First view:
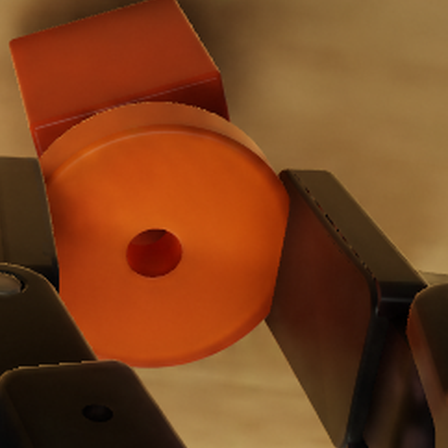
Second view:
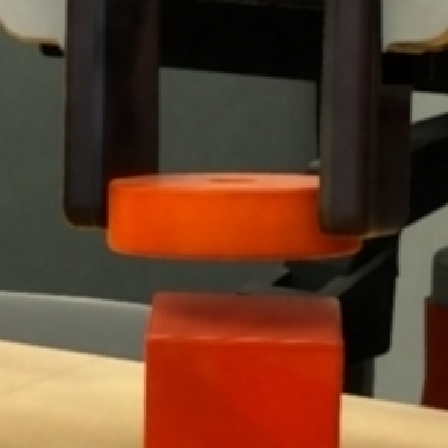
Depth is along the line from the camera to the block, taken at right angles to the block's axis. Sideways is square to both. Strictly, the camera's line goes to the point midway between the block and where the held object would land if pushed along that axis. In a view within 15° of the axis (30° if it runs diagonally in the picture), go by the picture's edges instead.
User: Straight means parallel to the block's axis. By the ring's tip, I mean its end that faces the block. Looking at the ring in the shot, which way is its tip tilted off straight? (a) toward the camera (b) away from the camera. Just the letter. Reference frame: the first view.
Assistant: b
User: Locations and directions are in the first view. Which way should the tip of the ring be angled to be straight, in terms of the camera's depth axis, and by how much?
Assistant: Toward the camera, 7°
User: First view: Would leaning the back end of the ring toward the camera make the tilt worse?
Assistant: Yes
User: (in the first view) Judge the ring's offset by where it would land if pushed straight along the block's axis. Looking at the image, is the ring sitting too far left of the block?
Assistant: Yes
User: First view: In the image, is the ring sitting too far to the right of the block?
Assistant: No
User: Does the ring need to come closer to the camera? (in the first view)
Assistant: No.
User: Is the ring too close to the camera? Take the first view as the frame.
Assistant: Yes.
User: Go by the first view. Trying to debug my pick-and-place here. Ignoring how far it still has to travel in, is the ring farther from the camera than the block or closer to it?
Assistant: Closer
